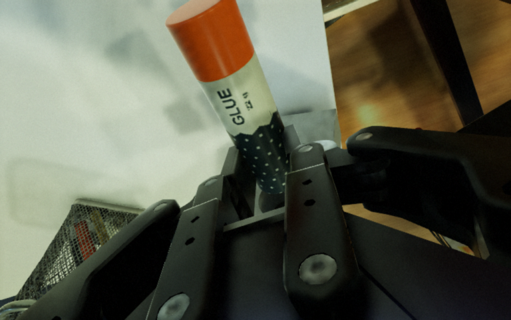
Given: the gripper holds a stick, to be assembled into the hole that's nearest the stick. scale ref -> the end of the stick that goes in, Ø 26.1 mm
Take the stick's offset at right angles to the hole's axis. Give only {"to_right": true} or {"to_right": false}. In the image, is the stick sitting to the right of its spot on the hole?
{"to_right": true}
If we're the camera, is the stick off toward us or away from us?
toward us
